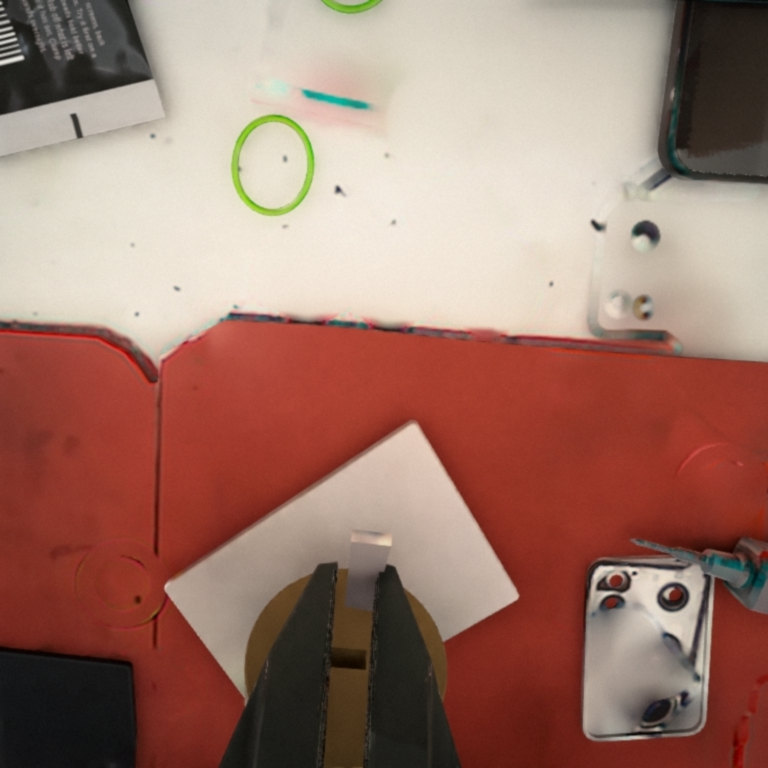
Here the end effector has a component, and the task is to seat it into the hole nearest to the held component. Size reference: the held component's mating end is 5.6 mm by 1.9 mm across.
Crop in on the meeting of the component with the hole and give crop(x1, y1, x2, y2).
crop(220, 470, 500, 750)
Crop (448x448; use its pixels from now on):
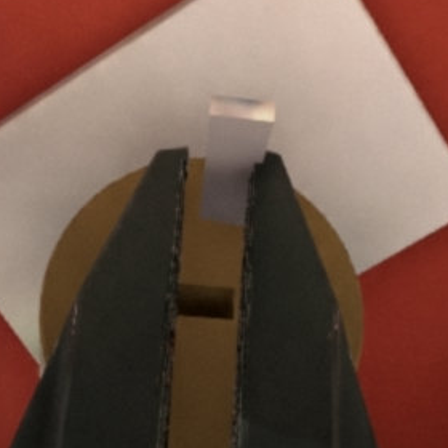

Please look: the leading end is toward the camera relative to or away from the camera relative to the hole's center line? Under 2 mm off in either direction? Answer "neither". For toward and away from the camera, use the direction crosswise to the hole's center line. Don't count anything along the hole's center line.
toward

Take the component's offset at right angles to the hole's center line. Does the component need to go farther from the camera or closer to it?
Farther from the camera, by 4 mm.

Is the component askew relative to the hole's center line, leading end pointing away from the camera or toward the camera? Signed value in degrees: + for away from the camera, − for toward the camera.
9

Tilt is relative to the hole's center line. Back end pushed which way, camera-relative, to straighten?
Away from the camera.

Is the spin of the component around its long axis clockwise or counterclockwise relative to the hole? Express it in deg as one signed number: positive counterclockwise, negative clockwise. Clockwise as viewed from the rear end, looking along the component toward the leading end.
-1

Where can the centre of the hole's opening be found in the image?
(204, 301)

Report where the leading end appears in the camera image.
(225, 216)

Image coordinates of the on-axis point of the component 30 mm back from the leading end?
(246, 112)

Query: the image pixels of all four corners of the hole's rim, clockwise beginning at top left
(176, 283), (234, 288), (233, 320), (173, 315)

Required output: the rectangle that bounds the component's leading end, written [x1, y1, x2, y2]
[204, 206, 245, 226]

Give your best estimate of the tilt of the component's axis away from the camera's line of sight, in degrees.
18°

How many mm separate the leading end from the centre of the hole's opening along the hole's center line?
32 mm

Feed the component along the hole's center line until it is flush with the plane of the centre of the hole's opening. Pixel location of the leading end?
(198, 330)
